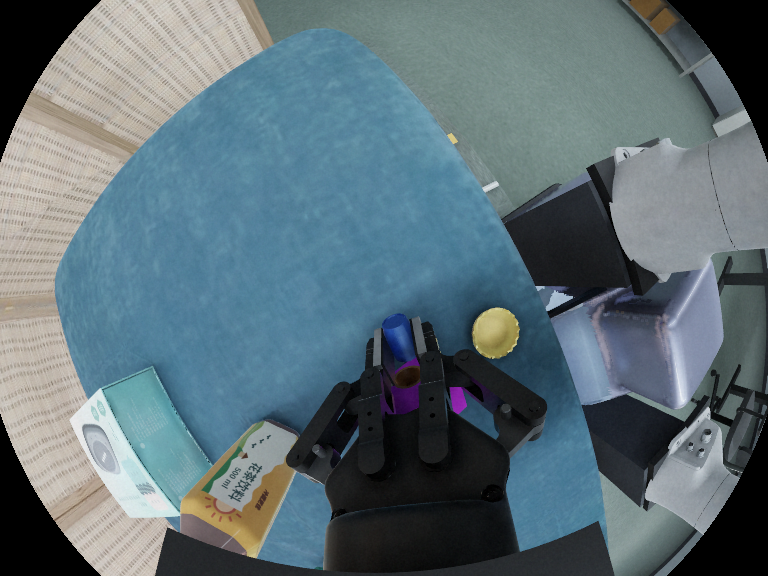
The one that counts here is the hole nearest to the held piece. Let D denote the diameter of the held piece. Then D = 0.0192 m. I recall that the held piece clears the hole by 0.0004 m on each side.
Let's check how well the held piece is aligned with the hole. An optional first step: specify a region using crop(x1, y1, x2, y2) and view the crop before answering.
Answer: crop(350, 280, 480, 410)
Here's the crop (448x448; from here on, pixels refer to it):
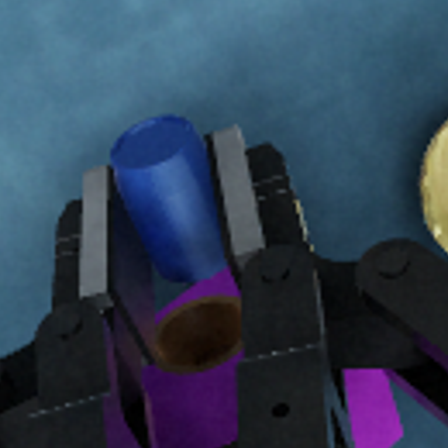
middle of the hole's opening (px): (201, 333)
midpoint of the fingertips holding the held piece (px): (178, 202)
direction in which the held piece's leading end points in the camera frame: [0.35, 0.84, 0.42]
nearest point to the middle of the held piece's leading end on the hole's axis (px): (171, 267)
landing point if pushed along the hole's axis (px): (226, 316)
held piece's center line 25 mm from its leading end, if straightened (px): (156, 151)

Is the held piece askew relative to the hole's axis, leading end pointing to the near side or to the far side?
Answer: far side

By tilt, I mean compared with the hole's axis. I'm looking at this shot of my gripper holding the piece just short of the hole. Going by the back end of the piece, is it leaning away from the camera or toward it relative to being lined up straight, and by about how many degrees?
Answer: Toward the camera, 5°

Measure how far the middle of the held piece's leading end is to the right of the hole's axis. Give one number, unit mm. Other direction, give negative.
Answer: 6.3

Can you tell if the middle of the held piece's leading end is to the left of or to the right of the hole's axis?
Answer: right
